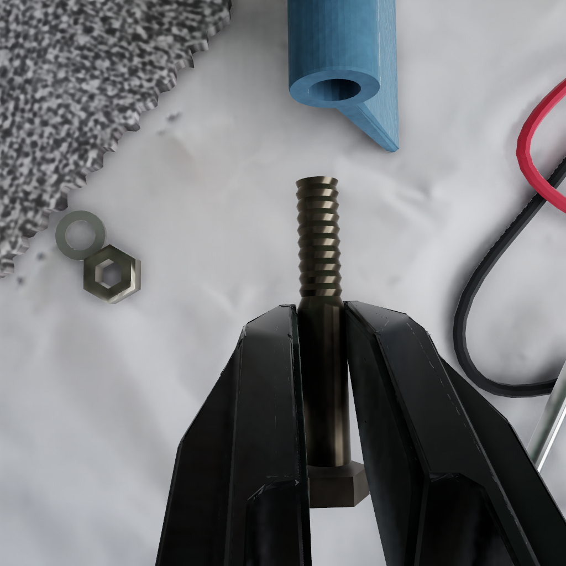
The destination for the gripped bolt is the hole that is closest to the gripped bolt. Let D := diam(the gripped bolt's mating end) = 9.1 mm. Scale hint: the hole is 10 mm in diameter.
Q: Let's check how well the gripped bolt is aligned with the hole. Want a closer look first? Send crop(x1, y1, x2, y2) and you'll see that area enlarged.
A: crop(100, 20, 450, 370)
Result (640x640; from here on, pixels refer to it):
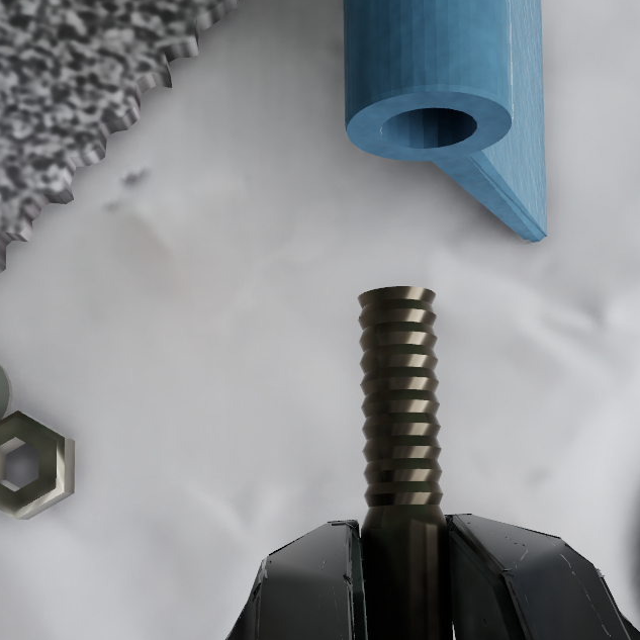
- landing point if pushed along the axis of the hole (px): (393, 141)
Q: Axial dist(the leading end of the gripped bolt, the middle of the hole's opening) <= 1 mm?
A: no
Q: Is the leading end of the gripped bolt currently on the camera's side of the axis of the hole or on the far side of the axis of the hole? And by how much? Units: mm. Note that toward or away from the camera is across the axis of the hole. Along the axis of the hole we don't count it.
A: 3 mm to the far side
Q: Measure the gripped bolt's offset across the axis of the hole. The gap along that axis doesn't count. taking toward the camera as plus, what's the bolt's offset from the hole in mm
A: -3 mm
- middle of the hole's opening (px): (428, 129)
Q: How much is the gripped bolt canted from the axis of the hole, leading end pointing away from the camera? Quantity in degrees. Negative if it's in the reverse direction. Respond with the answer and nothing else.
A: +1.6
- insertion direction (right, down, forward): [-0.01, -1.00, 0.05]
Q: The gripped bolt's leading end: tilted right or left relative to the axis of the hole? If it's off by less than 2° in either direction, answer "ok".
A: ok
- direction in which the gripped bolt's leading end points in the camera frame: [-0.03, -1.00, 0.08]
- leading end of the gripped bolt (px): (396, 297)
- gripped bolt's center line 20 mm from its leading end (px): (403, 484)
